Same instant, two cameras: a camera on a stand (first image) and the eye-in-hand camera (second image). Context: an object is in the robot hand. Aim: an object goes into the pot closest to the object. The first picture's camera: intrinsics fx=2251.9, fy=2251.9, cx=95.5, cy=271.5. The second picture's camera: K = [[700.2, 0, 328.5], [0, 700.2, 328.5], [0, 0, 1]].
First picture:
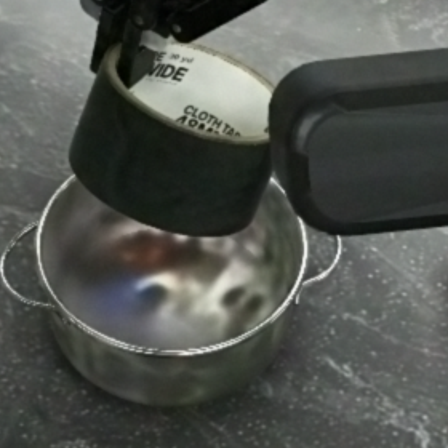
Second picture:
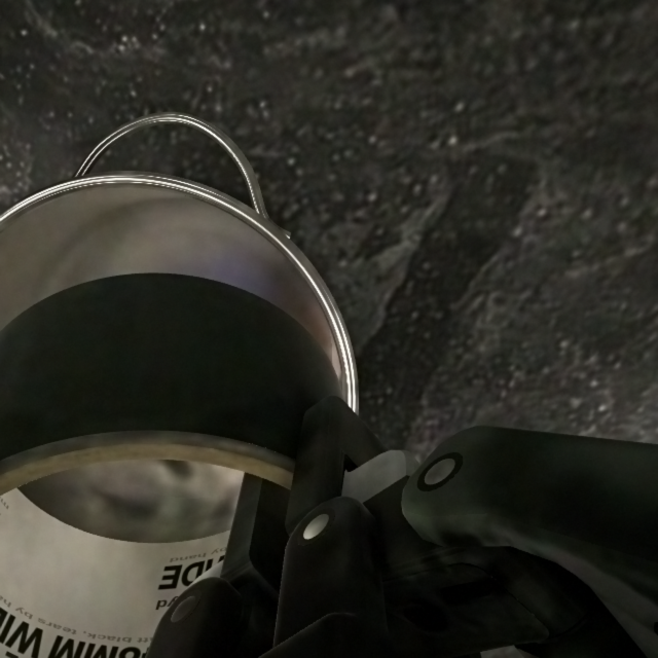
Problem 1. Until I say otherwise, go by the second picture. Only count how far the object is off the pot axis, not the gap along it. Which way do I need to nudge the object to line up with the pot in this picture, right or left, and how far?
Left, 16 mm
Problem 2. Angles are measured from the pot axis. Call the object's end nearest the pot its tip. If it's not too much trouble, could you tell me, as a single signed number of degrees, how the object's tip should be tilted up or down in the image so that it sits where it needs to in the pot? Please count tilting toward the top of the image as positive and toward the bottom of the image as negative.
-23°
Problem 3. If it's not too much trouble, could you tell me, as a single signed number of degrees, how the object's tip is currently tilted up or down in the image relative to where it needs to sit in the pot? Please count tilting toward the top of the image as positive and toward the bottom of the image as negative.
+23°
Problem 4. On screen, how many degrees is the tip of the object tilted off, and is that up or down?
23°, up
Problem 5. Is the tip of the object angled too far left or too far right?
Too far left
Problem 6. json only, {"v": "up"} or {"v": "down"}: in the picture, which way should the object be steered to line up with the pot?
{"v": "up"}
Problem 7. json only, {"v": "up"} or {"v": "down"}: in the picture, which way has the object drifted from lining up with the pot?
{"v": "down"}
